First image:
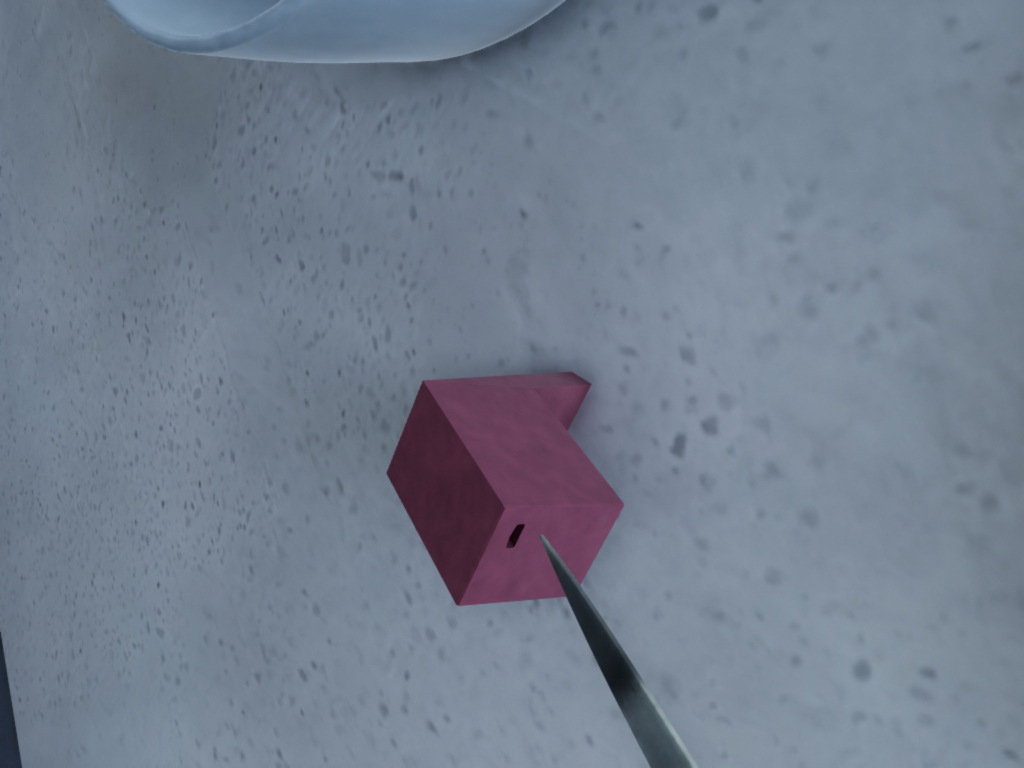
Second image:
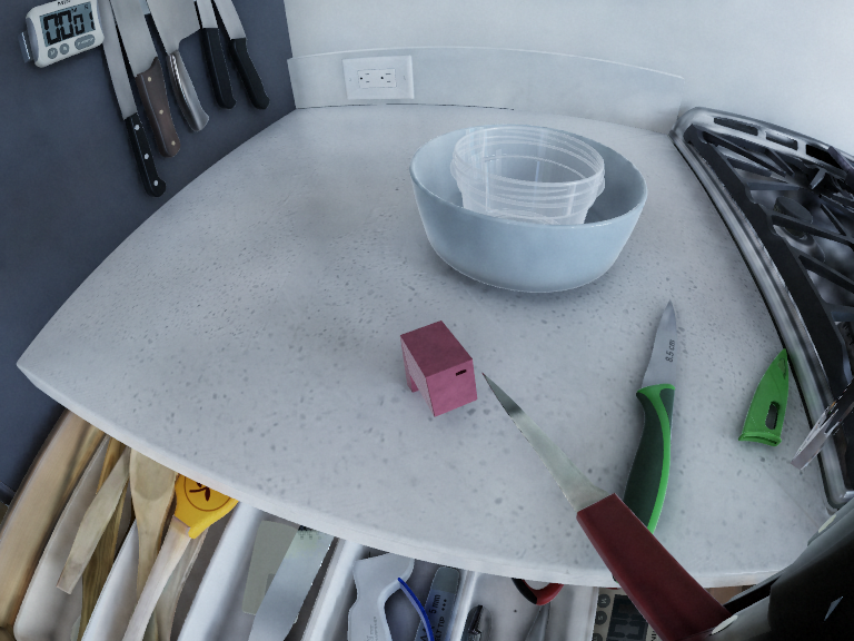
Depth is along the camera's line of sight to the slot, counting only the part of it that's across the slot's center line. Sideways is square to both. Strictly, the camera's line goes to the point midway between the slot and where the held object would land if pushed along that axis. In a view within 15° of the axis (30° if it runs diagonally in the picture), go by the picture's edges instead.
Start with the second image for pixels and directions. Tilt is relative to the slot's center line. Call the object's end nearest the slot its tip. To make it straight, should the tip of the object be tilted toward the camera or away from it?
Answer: The tip should be tilted 5° toward the camera.
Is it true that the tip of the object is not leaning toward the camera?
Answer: Yes
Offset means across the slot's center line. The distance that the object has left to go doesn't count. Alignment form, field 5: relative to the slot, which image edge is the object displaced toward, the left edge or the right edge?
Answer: Right edge
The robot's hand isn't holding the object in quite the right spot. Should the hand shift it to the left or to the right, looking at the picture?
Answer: It should shift it to the left.
